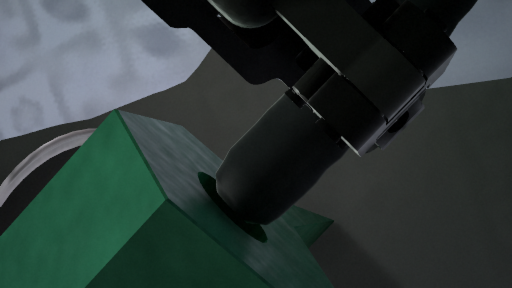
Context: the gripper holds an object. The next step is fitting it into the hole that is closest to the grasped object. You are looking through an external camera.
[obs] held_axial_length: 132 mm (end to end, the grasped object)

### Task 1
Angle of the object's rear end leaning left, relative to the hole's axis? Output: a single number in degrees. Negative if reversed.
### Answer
-2

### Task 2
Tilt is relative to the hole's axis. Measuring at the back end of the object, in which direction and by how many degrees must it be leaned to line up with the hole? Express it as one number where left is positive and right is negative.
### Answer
+2°

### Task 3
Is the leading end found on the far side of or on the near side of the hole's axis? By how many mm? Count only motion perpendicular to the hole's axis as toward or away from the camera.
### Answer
near side, 6.2 mm

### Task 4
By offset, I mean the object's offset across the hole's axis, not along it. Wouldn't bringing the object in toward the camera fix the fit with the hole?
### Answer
No

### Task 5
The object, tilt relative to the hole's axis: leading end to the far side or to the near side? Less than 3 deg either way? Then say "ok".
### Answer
near side

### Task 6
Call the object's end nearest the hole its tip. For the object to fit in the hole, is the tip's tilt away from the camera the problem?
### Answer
No

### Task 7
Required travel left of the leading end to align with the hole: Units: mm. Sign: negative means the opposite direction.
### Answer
-0.1
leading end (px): (231, 207)
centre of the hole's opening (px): (232, 206)
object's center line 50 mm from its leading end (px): (374, 63)
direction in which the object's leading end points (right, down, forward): [-0.70, 0.71, 0.08]
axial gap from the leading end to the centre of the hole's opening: 1.3 mm
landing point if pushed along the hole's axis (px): (228, 210)
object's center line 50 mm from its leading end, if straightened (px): (369, 59)
